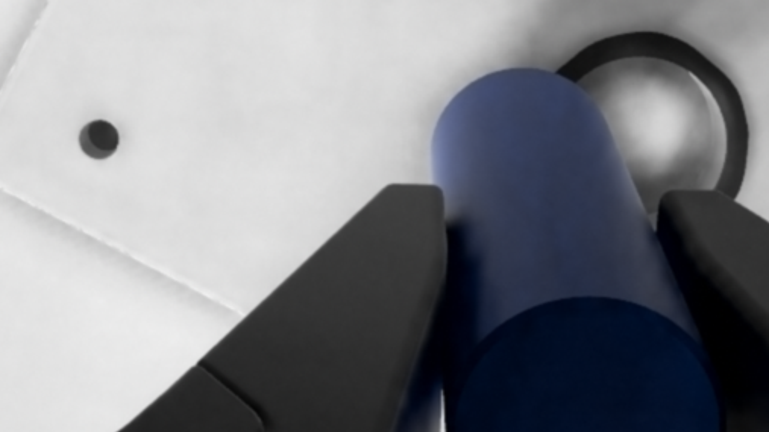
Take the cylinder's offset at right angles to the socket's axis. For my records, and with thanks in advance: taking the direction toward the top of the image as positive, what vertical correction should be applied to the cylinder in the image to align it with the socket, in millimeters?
-1 mm

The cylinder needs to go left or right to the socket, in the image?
Right

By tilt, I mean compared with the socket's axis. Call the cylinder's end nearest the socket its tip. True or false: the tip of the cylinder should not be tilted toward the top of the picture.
True

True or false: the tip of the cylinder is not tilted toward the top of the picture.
False
